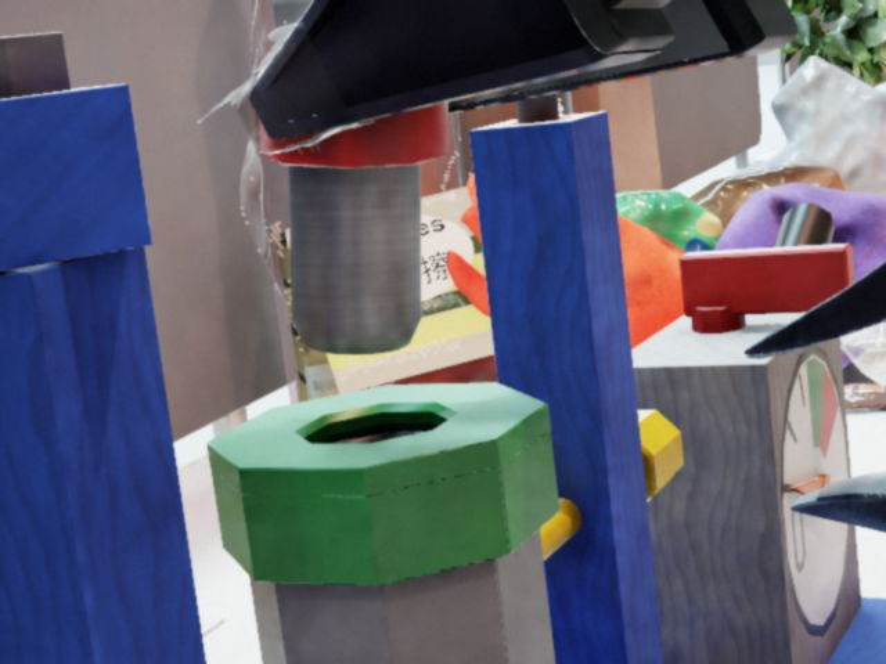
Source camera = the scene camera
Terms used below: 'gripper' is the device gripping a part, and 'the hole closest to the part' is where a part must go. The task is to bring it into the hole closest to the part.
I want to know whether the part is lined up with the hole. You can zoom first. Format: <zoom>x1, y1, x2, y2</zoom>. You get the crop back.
<zoom>80, 30, 600, 550</zoom>
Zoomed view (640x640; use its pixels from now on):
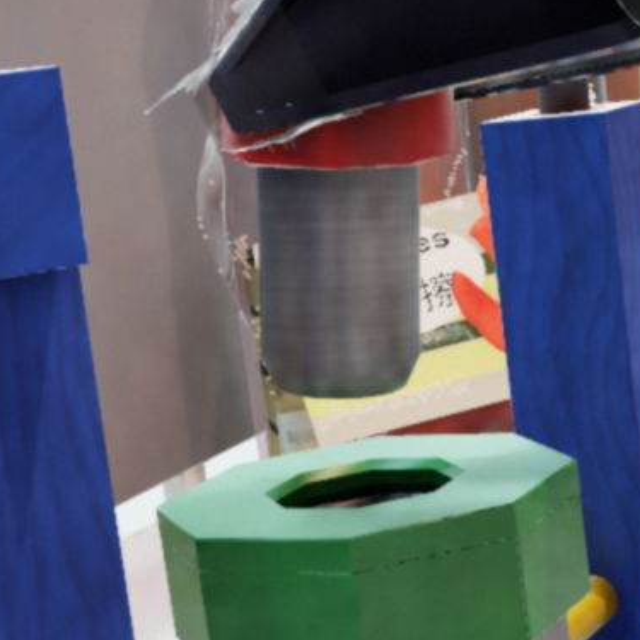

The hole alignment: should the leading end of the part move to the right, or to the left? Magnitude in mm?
2 mm right

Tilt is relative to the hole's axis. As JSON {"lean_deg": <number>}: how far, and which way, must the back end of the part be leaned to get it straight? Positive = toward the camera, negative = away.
{"lean_deg": -3}

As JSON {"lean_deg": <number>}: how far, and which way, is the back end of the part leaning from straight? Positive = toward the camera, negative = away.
{"lean_deg": 3}

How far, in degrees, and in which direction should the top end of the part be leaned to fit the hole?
6° to the left

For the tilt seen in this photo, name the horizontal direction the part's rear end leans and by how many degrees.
Right, 6°

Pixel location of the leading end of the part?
(341, 384)

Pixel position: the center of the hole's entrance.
(363, 484)

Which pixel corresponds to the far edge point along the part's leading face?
(339, 369)

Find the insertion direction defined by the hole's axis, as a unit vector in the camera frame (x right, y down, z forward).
[0.12, 0.98, 0.17]

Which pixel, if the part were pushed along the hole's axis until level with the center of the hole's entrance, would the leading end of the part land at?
(353, 483)

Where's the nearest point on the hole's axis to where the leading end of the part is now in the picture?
(351, 384)
